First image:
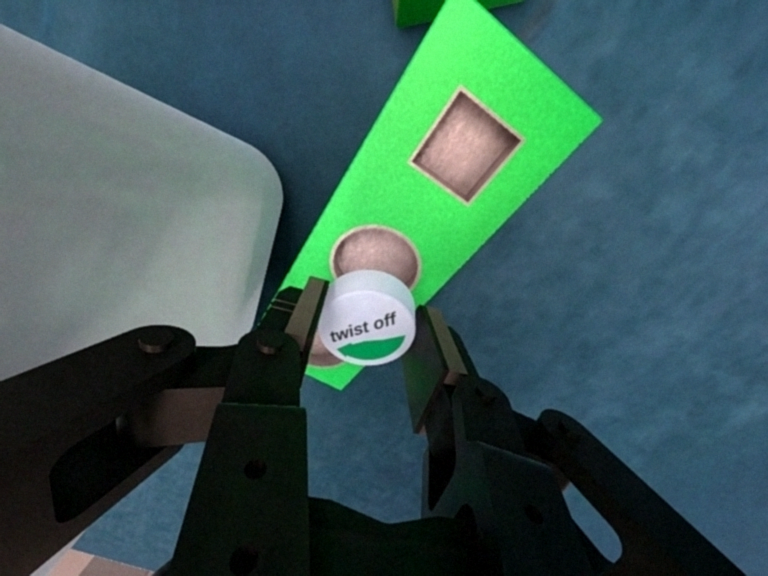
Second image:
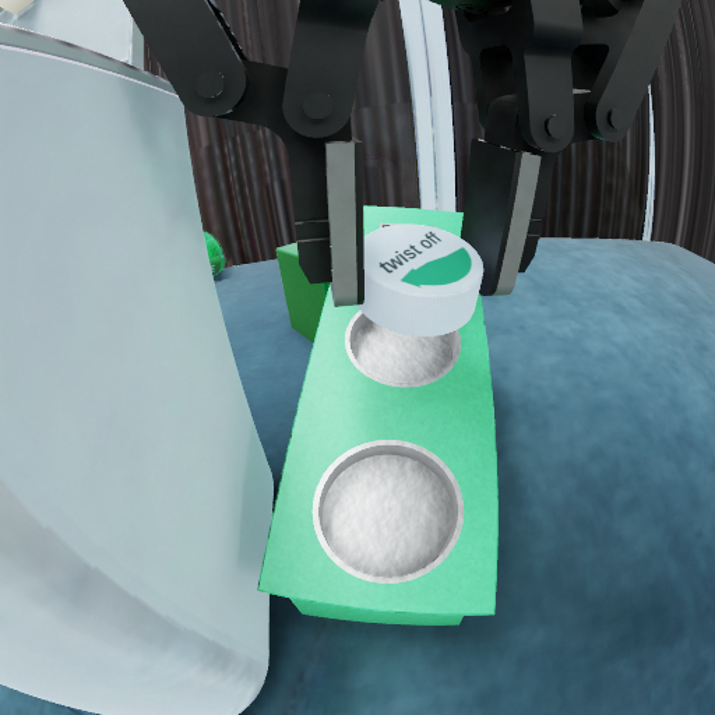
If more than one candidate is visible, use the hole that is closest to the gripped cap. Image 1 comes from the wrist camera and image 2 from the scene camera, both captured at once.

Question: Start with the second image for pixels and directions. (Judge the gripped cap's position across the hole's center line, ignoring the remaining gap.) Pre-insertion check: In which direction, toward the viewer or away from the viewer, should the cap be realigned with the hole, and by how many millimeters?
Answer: Away from the viewer, 3.0 mm

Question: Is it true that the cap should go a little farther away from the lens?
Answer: Yes

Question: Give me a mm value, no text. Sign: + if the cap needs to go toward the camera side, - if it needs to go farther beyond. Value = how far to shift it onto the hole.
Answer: -3.0

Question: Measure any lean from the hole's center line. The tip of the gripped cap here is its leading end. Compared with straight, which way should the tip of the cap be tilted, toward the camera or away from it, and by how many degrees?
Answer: Away from the camera, 4.1°

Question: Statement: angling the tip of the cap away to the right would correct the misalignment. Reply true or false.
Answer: true

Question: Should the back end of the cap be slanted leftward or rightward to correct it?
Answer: It should be slanted leftward.

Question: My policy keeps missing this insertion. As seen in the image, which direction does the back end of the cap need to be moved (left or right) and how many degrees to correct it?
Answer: Left, 2.8 degrees

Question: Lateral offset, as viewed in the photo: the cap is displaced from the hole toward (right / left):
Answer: Right

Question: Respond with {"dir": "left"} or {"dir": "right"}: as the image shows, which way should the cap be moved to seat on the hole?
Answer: {"dir": "left"}

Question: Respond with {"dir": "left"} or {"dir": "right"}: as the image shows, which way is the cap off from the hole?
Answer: {"dir": "right"}
